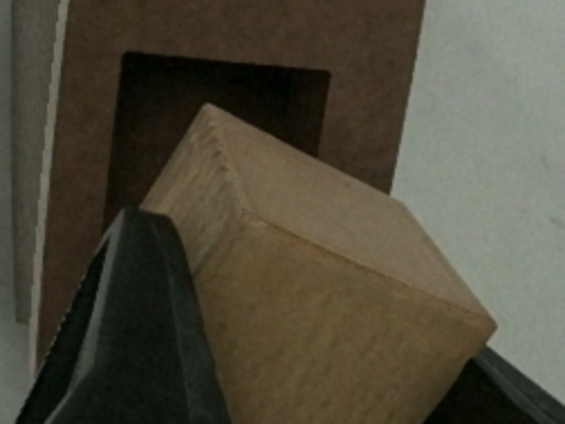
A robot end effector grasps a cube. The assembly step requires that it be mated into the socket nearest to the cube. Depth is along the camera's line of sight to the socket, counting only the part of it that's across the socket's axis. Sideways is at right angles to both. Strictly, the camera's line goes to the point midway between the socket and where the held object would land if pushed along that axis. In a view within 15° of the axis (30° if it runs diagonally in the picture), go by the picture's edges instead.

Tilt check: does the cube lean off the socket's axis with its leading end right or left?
right
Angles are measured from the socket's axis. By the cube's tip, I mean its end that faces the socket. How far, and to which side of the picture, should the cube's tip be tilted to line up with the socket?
6° to the left
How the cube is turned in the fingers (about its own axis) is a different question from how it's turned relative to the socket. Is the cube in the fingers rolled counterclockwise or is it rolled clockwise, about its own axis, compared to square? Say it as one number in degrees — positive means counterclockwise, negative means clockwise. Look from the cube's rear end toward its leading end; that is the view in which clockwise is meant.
-8
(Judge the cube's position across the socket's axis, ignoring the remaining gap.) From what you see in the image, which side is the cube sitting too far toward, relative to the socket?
The left
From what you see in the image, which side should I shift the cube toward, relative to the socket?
The right
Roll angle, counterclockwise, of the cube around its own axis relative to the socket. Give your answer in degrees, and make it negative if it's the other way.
-23
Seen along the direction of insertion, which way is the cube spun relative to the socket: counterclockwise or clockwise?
It's spun clockwise.
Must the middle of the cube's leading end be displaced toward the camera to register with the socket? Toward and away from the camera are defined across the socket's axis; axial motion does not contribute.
yes
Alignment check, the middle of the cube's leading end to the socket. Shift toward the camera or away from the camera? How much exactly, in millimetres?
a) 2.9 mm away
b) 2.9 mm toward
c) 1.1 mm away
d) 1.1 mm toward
b
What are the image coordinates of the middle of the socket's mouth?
(215, 162)
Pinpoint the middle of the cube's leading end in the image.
(247, 249)
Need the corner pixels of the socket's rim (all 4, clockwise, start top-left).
(122, 50), (331, 70), (298, 257), (99, 249)
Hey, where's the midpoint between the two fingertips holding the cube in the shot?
(306, 246)
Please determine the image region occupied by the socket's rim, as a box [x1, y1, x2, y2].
[99, 50, 331, 257]
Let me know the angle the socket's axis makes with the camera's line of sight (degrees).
24
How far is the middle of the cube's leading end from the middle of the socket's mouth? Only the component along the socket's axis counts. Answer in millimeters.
22.9 mm
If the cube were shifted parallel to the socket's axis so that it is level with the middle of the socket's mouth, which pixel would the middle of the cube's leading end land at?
(211, 184)
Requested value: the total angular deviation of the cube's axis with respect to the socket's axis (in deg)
6
